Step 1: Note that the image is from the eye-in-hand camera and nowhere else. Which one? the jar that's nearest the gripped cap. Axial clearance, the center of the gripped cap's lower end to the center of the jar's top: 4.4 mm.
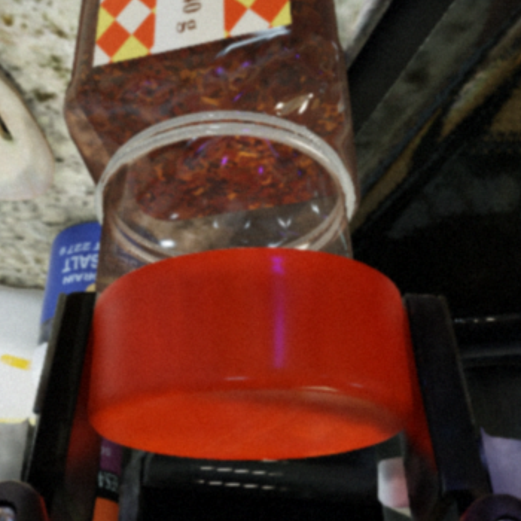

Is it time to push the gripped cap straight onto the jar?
Not yet. Tilt the gripped cap's rear end 4° toward the camera, pivoting on its leading end. Shift the gripped cap 4.0 mm left and 2.5 mm away from the camera. Then guide it straight on.
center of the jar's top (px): (224, 300)
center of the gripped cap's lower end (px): (245, 314)
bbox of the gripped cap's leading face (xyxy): [95, 244, 400, 362]
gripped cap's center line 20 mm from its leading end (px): (247, 420)
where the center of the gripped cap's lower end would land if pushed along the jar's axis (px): (245, 294)
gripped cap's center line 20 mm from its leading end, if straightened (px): (248, 418)
